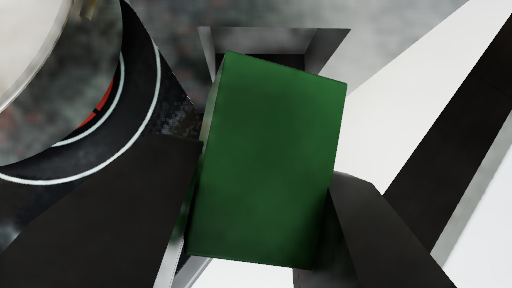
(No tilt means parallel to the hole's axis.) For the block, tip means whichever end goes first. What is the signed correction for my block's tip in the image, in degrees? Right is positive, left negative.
-12°

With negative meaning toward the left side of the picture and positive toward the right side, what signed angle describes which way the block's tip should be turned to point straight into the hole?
-12°

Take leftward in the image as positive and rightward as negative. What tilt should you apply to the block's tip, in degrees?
12°
